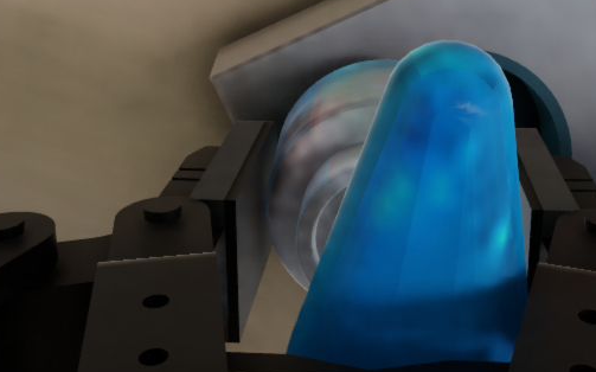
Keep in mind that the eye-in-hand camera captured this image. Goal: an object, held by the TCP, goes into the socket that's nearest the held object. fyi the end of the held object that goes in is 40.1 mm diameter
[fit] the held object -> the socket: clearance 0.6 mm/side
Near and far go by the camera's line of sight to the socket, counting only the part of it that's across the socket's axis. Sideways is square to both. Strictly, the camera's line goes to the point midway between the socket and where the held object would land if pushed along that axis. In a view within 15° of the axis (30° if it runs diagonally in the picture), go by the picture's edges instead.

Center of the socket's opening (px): [456, 163]
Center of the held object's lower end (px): [384, 163]
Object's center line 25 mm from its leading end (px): [381, 222]
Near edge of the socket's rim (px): [415, 69]
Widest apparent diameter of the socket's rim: 214 px
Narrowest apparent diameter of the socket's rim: 198 px
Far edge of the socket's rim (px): [494, 252]
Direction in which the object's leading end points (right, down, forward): [0.04, -0.24, 0.97]
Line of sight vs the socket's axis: 23°
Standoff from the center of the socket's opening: 5.0 mm
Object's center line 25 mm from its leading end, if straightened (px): [402, 218]
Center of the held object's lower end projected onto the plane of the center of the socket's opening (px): [381, 153]
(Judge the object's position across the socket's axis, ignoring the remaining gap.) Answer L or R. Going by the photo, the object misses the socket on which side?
L
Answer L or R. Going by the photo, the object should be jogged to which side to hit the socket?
R
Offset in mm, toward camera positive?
8.0 mm
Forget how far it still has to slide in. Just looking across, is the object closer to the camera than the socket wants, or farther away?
closer
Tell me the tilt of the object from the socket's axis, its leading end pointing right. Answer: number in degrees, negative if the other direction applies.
7
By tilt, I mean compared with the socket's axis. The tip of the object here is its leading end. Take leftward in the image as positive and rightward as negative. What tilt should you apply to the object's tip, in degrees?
7°
